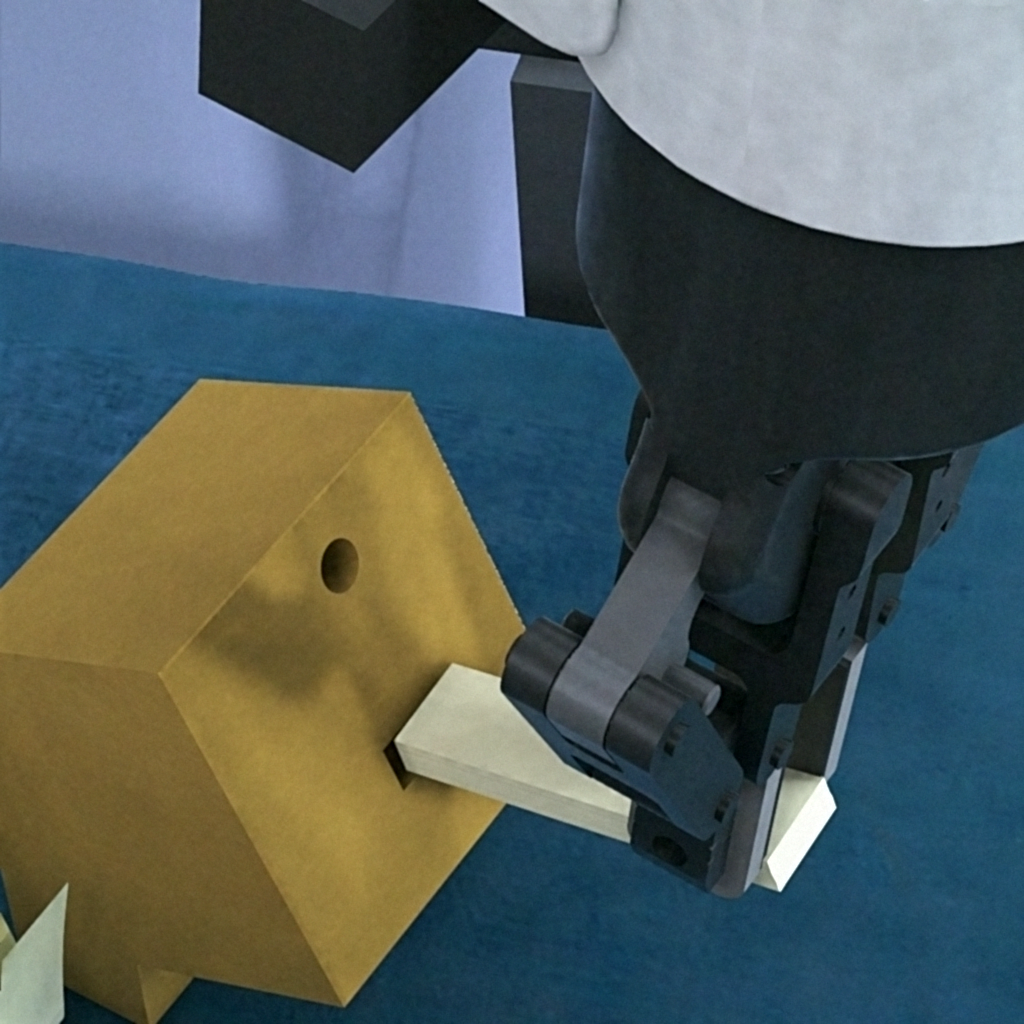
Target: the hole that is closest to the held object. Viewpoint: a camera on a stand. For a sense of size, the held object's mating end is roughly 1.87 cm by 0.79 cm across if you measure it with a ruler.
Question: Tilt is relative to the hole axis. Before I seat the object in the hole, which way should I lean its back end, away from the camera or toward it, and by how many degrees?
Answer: Toward the camera, by 7.7 degrees.

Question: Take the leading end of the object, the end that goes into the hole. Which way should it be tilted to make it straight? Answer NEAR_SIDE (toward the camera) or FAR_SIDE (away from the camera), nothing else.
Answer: FAR_SIDE

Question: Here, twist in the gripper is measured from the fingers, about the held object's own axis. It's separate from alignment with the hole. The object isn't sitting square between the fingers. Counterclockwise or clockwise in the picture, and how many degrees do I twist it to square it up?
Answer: Clockwise, 6.2°

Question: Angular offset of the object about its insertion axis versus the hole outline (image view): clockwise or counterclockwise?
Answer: counterclockwise

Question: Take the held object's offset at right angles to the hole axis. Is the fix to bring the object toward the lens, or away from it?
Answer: Away from the lens, 2.8 mm.

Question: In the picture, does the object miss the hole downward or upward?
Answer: It misses upward in the picture.

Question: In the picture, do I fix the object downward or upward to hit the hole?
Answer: Fix it downward in the picture.

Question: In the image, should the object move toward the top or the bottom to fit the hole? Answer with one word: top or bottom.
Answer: bottom

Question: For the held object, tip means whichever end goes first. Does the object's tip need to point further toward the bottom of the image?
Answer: Yes
